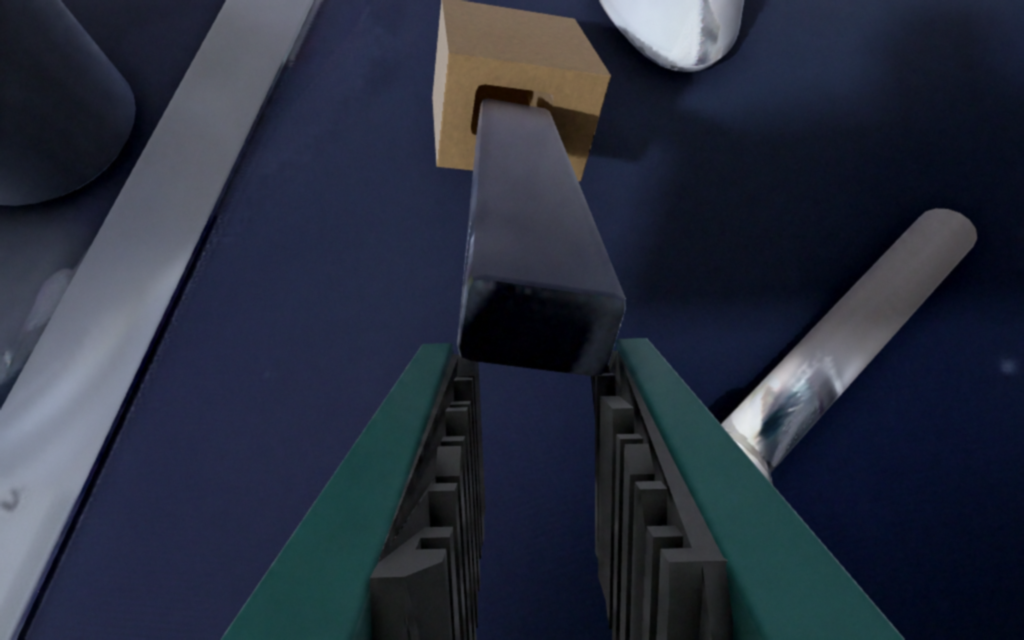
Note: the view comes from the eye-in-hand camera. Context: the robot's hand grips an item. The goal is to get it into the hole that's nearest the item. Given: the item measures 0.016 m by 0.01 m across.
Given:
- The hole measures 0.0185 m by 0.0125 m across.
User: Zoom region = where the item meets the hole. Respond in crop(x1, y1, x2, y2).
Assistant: crop(330, 30, 650, 350)
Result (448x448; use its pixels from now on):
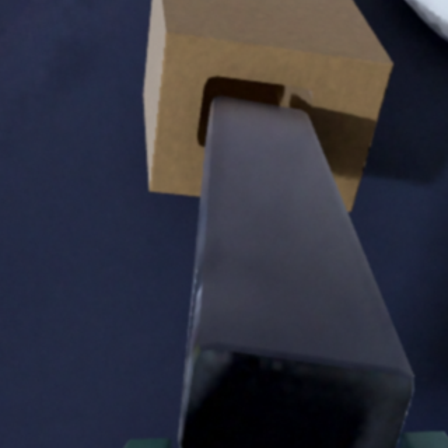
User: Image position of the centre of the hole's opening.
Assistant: (254, 118)
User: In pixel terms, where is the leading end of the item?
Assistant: (256, 133)
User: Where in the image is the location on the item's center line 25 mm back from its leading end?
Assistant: (261, 173)
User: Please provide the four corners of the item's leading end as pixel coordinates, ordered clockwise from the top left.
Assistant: (212, 93), (309, 110), (297, 171), (203, 155)
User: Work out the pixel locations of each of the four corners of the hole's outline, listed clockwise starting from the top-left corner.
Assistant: (205, 74), (315, 89), (299, 158), (195, 146)
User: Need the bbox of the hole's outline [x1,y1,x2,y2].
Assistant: [195, 74, 315, 158]
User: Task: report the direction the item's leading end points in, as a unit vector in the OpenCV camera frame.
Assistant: [-0.03, -0.51, 0.86]
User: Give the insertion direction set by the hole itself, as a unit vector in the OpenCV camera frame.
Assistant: [-0.12, -0.67, 0.73]
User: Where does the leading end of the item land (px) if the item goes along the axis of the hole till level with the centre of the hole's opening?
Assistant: (252, 119)
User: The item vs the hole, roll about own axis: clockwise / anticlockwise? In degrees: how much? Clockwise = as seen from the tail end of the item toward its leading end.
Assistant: 1° clockwise
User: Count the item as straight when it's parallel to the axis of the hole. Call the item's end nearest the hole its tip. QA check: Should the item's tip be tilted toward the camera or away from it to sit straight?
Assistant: The tip should be tilted 13° toward the camera.
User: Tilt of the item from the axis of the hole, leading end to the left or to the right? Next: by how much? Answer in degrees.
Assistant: 2° right
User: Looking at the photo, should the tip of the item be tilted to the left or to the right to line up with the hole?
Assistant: To the left.
